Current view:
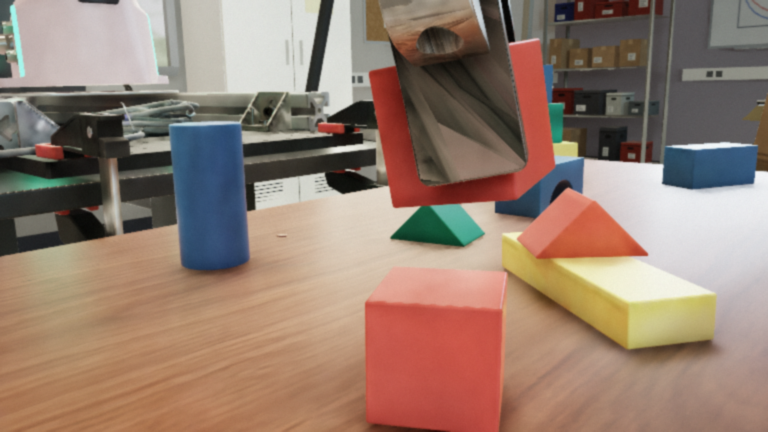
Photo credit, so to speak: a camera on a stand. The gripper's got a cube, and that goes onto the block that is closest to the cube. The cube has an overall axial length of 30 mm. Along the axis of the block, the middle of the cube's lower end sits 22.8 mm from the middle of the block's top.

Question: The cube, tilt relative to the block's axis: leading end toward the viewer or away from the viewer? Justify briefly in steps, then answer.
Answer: If it were straight, the cube would be seen about 81° from end-on
It's seen about 79° from end-on
Its back end leans 81 - 79 = 2° toward the viewer, so its leading end points away from the viewer
So: away
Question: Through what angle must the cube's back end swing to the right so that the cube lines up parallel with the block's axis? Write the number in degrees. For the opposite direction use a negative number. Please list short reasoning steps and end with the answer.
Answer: Leading end at (476, 187)
10 mm back along its center line: (469, 144)
If it were straight, that would be at (477, 143)
The difference has a component of 7.5 px to the left
At about 4.5 px/mm, that's 7.5 / 4.5 = 1.7 mm
Its back end leans asin(1.7 / 10) = 10° that way, so its leading end points to the right
So: 10
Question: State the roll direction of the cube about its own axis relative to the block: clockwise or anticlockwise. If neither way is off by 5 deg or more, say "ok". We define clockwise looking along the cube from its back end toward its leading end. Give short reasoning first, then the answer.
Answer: Across its leading end, its midline runs from (420, 192) to (538, 182)
Matched to the block, that would run from (415, 196) to (541, 178)
So it's rolled about 17° clockwise
So: clockwise
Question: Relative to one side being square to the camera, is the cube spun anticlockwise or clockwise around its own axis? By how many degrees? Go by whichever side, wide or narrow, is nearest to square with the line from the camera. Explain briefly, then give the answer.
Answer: Across its leading end, its midline runs from (420, 192) to (538, 182)
Square to the camera, that would run from (414, 198) to (541, 177)
So it's rolled about 23° clockwise
So: clockwise, 23 deg
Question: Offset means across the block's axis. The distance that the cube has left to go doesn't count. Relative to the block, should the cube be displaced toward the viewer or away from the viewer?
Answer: Toward the viewer
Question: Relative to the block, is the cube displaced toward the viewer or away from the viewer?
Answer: Away from the viewer
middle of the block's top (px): (440, 284)
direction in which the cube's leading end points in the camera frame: [0.19, 0.96, 0.21]
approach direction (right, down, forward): [0.02, 0.98, 0.20]
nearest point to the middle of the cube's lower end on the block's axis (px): (440, 188)
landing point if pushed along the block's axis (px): (475, 284)
